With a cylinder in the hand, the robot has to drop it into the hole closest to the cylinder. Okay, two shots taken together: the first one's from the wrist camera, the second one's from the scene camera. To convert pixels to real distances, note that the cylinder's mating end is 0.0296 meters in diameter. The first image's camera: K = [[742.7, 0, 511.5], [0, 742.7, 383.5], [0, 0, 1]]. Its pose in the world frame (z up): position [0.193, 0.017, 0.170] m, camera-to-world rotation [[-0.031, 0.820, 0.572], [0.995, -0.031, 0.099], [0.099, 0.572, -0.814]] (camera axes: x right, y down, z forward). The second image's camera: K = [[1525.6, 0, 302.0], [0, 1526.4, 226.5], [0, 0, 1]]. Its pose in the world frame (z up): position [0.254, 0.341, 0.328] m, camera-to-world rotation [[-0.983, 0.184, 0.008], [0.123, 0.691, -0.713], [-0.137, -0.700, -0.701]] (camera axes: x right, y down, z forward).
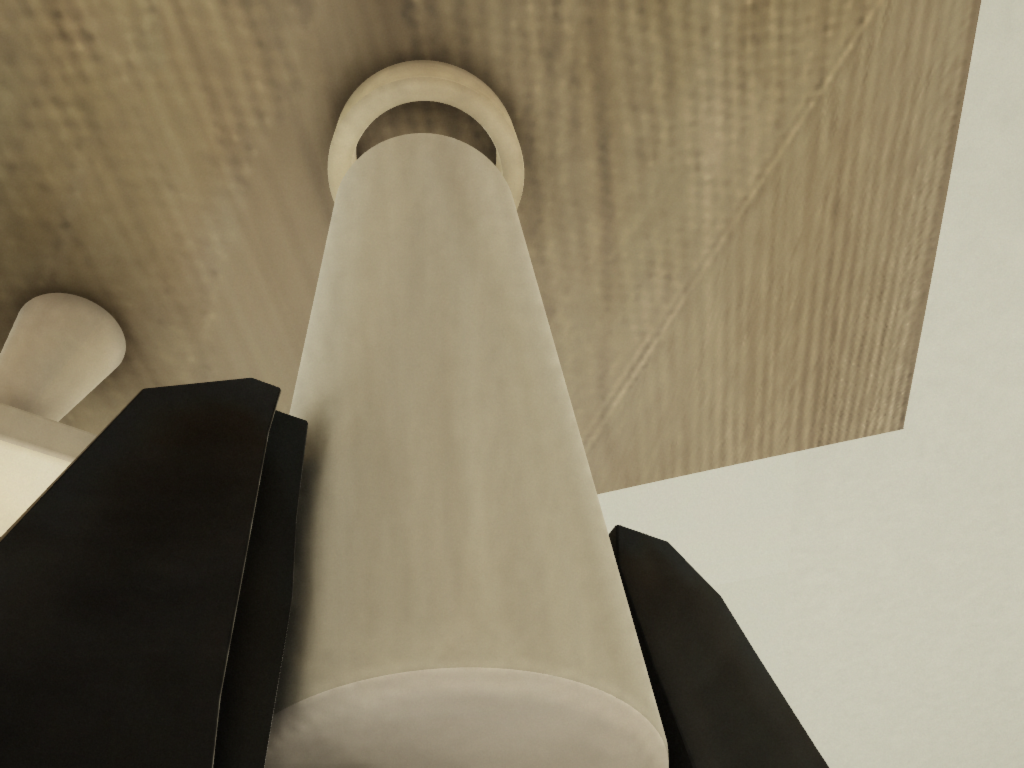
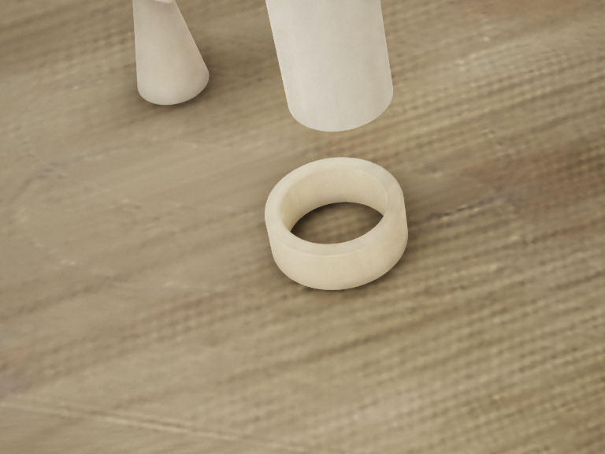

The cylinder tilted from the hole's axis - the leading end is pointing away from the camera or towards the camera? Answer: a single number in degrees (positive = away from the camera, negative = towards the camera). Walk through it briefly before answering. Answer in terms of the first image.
If it were straight, the cylinder would be seen about 23° from end-on
It's seen about 24° from end-on
Its tail end leans 24 - 23 = 1° away from the camera, so its leading end points towards the camera
So: -1
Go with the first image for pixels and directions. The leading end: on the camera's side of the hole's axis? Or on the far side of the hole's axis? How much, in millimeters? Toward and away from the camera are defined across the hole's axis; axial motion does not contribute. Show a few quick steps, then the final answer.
The first image: leading end at [426, 223], hole at [427, 180]
The second image: leading end at [340, 96], hole at [333, 203]
Let g be the gap along the axis, d the offset away from the first image's camera, and s the offset to the right in the first image
s ≈ -0.3 mm
In the first image it looks 6.8 mm out along the axis: 0.34 g + 0.94 d = 6.8
In the second image it looks 28.7 mm out along the axis: 0.72 g - 0.69 s = 28.7
Solving: g = 39.6 mm, d = -7.1 mm
So: 7.1 mm to the camera's side
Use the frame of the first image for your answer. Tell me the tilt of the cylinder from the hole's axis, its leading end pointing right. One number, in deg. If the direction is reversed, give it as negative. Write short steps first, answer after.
Leading end at [426, 223]
50 mm back along its center line: [424, 413]
If it were straight, that would be at [428, 407]
The difference has a component of 4.2 px left
At about 9.31 px/mm, that's 4.2 / 9.31 = 0.5 mm
Its tail end leans asin(0.5 / 50) = 1° that way, so its leading end points right
So: 1
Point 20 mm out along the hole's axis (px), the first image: [428, 217]
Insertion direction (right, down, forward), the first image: [-0.10, -0.57, 0.81]
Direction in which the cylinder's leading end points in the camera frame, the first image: [-0.09, -0.59, 0.81]
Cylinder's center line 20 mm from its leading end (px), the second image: [330, 39]
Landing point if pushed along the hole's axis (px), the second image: [356, 198]
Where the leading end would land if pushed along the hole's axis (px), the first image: [425, 147]
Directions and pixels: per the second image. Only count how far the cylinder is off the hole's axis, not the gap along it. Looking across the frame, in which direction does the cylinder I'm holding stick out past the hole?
To the right.
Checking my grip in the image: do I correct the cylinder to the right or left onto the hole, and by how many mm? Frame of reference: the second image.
Left, 7.0 mm
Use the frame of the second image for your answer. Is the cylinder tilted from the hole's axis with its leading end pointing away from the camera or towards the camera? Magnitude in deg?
1 degree towards
